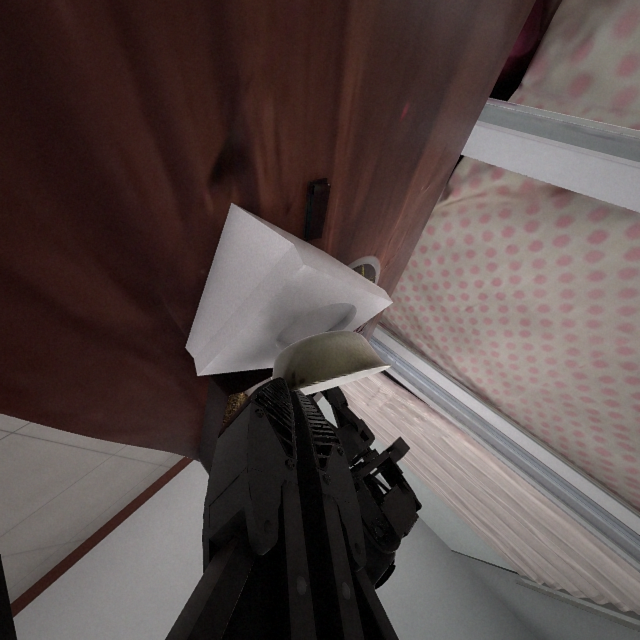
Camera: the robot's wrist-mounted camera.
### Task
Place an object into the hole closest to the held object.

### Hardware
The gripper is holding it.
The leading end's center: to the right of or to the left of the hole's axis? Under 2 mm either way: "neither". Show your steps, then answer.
Leading end at [316, 341], hole at [317, 329]
Gap along the axis ≈ 15.0 mm
Pushed straight in, it lands at [310, 328]
Its miss has a component of 5.7 px to the left
Scale that way ≈ 1.02 px/mm
Offset = 5.7 / 1.02 = 5.6 mm
=> Left
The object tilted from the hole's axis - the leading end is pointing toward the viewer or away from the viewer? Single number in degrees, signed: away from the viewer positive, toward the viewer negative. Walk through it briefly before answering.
If it were straight, the object would be seen about 71° from end-on
It's seen about 75° from end-on
Its back end leans 75 - 71 = 4° away from the viewer, so its leading end points toward the viewer
=> -4
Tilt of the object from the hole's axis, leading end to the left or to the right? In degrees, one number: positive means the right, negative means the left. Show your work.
Leading end at [316, 341]
30 mm back along its center line: [325, 373]
If it were straight, that would be at [330, 371]
The difference has a component of 5.2 px to the left
At about 1.13 px/mm, that's 5.2 / 1.13 = 4.6 mm
Its back end leans asin(4.6 / 30) = 9° that way, so its leading end points to the right
=> 9
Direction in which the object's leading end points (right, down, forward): [-0.27, -0.90, 0.34]
